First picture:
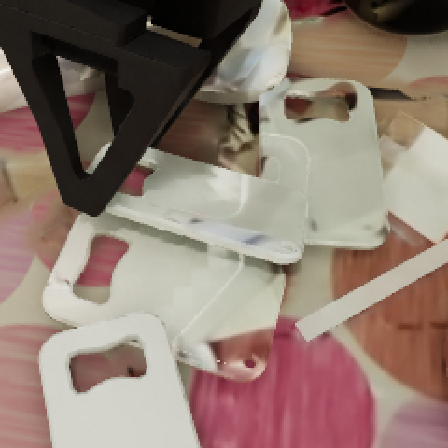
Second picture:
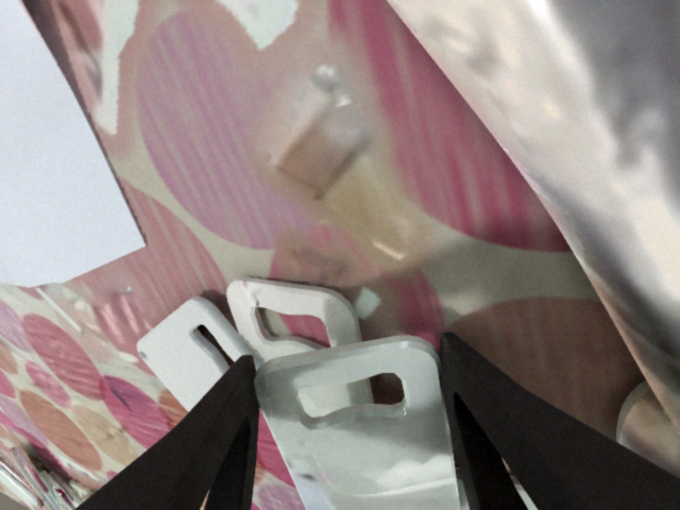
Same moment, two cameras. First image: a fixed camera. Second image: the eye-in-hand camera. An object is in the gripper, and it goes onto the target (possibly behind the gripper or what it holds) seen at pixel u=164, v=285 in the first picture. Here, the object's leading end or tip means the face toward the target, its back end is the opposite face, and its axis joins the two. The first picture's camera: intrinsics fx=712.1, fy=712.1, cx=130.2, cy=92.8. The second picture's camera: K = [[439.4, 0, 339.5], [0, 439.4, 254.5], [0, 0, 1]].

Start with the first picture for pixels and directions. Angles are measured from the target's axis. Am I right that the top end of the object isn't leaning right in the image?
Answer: No
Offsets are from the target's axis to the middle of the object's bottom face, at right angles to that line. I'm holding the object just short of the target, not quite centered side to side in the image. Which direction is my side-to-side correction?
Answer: Leftward.
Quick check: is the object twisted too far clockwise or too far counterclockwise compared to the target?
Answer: counterclockwise
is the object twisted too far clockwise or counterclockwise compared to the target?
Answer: counterclockwise
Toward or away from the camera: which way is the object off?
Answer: Away from the camera
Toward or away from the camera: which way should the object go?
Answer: Toward the camera
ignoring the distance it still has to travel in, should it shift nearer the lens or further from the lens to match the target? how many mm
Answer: nearer the lens, 28 mm
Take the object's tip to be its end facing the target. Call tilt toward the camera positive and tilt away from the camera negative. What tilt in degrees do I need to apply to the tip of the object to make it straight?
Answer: -26.1°
